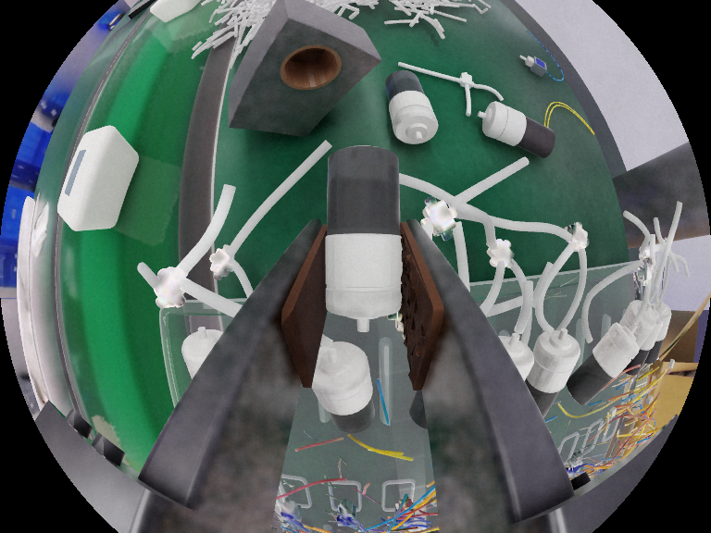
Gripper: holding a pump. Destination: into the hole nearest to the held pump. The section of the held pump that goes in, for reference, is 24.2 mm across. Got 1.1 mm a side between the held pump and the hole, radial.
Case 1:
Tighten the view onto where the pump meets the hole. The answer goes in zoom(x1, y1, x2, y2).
zoom(130, 0, 560, 430)
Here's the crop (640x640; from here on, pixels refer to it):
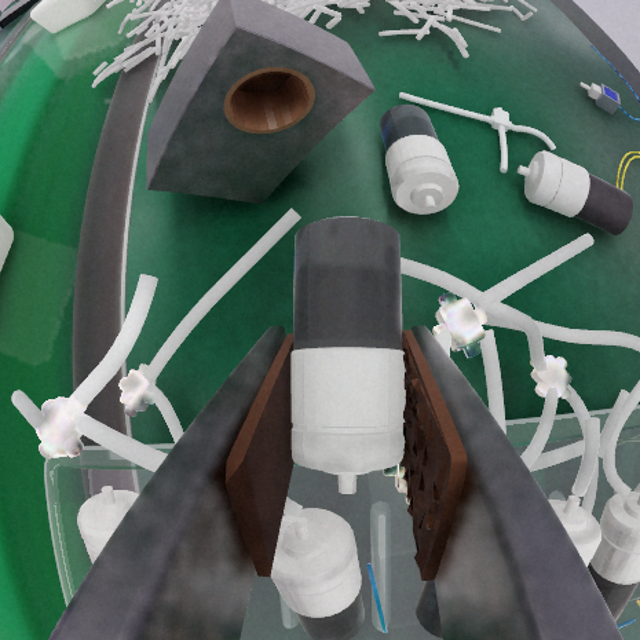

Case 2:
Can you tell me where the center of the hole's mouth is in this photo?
(269, 102)

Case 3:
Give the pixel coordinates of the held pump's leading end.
(347, 230)

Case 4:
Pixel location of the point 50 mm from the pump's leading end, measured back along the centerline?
(347, 445)

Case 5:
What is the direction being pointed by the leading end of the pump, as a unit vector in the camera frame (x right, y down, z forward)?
[0.00, -1.00, -0.05]

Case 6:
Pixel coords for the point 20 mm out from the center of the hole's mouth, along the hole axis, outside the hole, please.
(280, 139)

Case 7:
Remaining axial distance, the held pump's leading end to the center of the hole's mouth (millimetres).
61.2 mm

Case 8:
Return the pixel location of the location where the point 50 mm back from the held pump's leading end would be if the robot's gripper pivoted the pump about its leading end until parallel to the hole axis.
(406, 441)

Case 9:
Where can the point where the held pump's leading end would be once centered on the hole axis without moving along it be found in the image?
(310, 251)

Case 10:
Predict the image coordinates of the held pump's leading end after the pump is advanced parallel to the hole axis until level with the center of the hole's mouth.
(296, 82)

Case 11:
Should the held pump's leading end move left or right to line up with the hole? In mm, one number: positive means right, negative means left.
-10.1

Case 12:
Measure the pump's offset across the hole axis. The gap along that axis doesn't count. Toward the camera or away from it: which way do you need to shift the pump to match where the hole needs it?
Away

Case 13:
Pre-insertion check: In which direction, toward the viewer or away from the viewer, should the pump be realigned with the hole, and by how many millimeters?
Away from the viewer, 5.6 mm

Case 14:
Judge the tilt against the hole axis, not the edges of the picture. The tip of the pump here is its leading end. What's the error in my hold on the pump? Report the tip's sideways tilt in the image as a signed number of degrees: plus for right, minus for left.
15°

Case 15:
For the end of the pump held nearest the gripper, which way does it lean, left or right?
left

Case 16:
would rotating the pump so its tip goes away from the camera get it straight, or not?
yes

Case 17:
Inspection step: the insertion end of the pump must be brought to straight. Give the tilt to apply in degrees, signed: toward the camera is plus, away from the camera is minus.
-6°
